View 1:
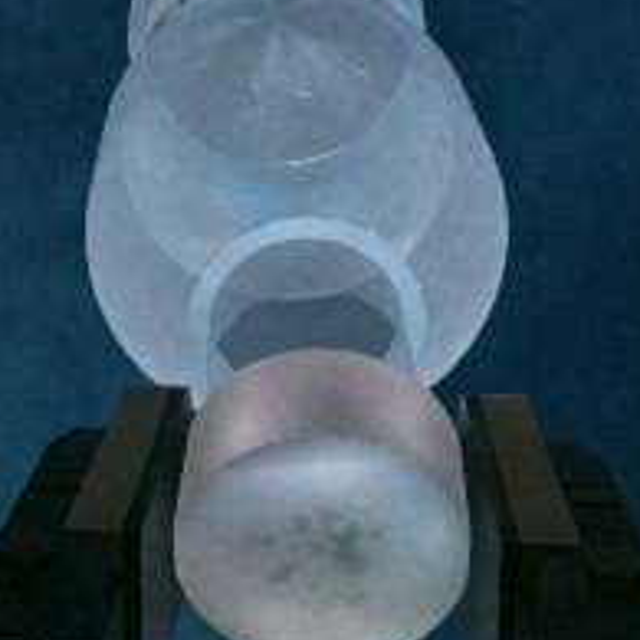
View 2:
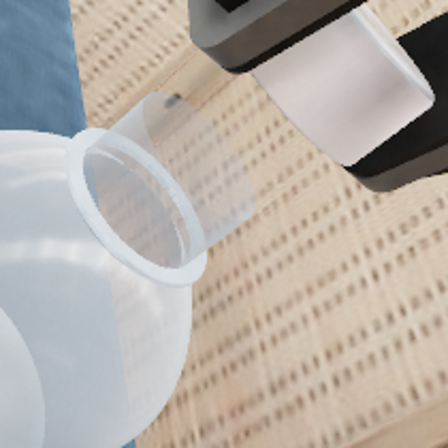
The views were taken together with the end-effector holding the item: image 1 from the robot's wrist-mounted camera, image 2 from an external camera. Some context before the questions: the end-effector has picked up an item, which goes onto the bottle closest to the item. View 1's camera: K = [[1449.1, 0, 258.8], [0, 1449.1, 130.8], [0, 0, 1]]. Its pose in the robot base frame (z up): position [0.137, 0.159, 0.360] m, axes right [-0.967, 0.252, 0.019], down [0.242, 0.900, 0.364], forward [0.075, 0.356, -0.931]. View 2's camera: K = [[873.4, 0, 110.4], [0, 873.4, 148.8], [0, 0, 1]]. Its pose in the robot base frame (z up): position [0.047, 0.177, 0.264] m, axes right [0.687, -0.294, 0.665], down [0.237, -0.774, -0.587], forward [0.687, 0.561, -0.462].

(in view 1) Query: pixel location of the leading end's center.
(322, 463)
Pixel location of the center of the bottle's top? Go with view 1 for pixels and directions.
(305, 326)
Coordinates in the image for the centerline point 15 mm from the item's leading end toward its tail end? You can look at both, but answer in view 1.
(321, 559)
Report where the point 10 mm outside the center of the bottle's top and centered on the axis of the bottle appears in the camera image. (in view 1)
(309, 366)
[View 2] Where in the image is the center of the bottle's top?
(141, 202)
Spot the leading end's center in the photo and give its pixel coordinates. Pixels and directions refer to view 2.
(286, 85)
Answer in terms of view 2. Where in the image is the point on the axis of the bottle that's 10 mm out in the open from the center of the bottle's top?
(183, 167)
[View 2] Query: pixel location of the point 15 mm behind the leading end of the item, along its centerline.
(369, 17)
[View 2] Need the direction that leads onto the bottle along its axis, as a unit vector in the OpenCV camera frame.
[-0.66, 0.59, 0.46]
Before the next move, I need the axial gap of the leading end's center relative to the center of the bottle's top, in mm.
31.6 mm
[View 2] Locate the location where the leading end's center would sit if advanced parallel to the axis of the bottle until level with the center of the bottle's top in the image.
(140, 204)
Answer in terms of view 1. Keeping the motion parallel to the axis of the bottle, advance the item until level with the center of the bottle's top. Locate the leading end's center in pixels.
(307, 322)
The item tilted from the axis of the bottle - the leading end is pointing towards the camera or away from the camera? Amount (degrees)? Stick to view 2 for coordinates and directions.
Towards, 5°
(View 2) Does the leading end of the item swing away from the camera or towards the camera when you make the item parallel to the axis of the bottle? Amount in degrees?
Away, 5°
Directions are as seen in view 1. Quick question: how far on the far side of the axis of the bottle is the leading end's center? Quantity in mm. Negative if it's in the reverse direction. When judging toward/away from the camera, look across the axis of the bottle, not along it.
-0.5
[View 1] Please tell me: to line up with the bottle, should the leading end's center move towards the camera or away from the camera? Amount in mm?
Away, 0.5 mm
